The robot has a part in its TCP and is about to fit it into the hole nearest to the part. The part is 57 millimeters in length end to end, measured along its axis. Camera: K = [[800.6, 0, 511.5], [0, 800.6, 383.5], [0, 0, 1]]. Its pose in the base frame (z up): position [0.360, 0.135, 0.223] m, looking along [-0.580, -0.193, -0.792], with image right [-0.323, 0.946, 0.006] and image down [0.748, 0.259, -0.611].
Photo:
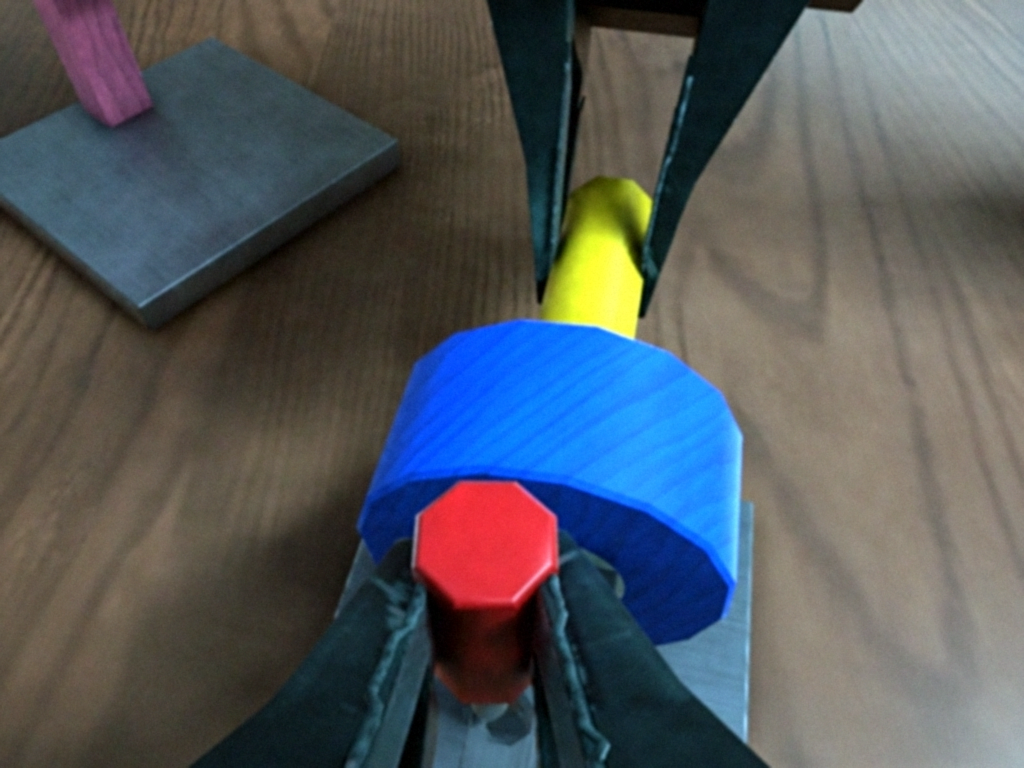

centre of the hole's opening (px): (505, 714)
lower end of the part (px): (489, 713)
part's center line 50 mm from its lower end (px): (486, 568)
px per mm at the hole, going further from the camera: 6.5
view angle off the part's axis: 17°
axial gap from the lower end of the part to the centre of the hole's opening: 2 mm
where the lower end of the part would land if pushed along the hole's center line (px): (490, 717)
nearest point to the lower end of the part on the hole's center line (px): (505, 710)

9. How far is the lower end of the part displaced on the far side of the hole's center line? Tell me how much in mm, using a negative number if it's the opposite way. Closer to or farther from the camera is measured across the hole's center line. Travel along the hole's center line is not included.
0

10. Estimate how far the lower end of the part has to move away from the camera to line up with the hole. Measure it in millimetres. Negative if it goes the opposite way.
0

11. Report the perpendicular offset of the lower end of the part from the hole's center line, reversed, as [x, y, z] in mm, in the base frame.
[-1.2, 2.2, 0.0]

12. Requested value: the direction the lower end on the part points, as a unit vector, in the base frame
[0.03, 0.00, -1.00]

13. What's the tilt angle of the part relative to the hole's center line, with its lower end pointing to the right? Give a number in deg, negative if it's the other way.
-1

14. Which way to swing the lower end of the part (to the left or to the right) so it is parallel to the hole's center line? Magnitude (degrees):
right, 1°

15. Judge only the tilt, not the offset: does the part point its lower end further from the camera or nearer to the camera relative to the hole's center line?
nearer

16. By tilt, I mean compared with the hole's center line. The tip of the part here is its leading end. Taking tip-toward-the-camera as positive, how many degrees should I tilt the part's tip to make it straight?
-2 degrees
